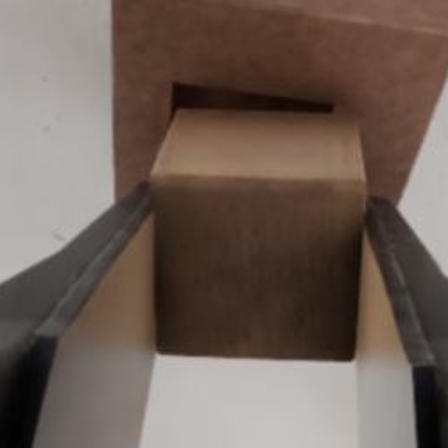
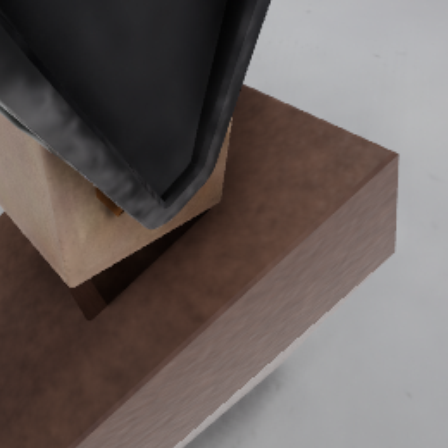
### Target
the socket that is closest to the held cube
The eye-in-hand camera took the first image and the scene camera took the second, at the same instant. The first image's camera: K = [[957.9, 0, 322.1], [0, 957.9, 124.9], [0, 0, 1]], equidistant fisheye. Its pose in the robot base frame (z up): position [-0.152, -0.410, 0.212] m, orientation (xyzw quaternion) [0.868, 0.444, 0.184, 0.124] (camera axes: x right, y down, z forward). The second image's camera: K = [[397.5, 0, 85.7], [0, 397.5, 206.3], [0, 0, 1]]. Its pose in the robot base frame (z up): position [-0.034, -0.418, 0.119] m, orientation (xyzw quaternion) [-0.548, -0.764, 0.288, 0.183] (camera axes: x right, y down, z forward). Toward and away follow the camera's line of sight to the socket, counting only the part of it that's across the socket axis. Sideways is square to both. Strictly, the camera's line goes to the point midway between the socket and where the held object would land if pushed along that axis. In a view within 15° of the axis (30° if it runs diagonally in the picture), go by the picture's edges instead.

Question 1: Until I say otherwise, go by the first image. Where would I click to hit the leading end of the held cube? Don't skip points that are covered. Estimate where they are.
[264, 192]
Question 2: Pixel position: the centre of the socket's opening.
[247, 151]
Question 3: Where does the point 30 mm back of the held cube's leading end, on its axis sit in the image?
[255, 273]
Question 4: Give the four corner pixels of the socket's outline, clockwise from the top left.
[161, 80], [351, 106], [321, 212], [157, 190]
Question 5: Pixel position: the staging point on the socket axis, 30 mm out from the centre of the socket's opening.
[230, 297]
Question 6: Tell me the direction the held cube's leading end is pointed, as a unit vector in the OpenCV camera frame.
[-0.01, -0.33, 0.94]
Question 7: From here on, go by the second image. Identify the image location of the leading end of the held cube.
[97, 197]
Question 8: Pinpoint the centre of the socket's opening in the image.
[108, 210]
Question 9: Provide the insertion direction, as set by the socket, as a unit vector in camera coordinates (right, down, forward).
[0.53, 0.47, 0.71]
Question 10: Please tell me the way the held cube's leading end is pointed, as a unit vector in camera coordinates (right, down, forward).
[0.10, 0.77, 0.62]
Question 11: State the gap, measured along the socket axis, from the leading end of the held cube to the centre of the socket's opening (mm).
9 mm
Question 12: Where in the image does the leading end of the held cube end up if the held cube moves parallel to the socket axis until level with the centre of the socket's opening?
[120, 219]
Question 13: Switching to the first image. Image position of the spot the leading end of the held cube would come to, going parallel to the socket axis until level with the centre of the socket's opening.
[268, 152]
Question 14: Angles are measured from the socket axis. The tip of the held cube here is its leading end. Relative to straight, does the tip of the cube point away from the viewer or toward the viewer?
away
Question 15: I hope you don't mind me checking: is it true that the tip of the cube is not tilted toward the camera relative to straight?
Yes
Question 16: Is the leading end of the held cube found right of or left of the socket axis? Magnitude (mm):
right, 4 mm
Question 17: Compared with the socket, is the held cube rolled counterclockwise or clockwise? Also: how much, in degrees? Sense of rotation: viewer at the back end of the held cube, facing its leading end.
counterclockwise, 7°
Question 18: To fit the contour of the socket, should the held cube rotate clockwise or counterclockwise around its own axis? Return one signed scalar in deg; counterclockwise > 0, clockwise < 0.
-7
